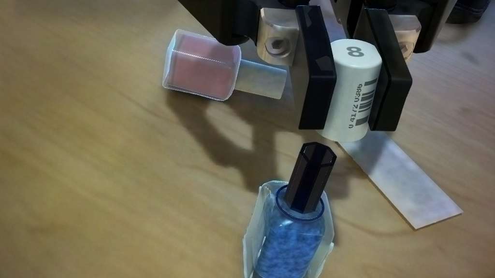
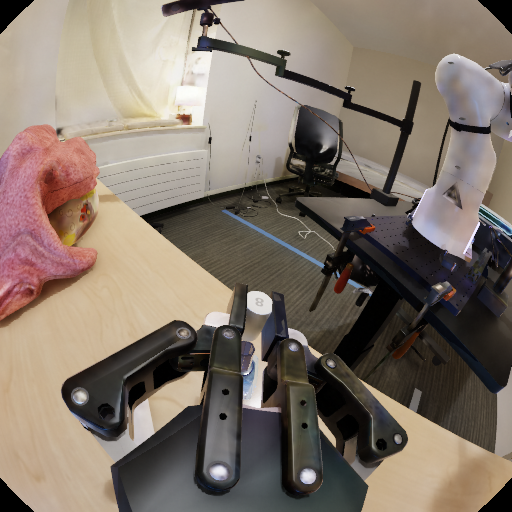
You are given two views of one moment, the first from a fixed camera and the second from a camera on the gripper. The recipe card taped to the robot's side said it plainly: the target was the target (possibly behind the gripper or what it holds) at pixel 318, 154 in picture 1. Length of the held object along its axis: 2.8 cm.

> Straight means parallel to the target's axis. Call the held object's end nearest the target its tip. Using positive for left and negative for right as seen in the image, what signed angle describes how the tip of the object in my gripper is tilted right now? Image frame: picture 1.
-8°
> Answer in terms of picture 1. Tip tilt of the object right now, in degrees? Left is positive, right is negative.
-8°
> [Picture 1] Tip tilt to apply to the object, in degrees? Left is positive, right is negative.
+8°
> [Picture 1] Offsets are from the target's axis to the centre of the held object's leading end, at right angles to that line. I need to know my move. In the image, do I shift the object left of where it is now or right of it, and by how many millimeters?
Left of it, 3 mm
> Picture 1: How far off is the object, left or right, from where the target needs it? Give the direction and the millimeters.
3 mm right
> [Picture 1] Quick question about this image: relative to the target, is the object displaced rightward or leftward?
It's displaced rightward.
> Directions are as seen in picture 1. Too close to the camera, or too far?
Too close.
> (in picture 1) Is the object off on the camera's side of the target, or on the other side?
the camera's side
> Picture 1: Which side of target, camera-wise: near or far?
Near.
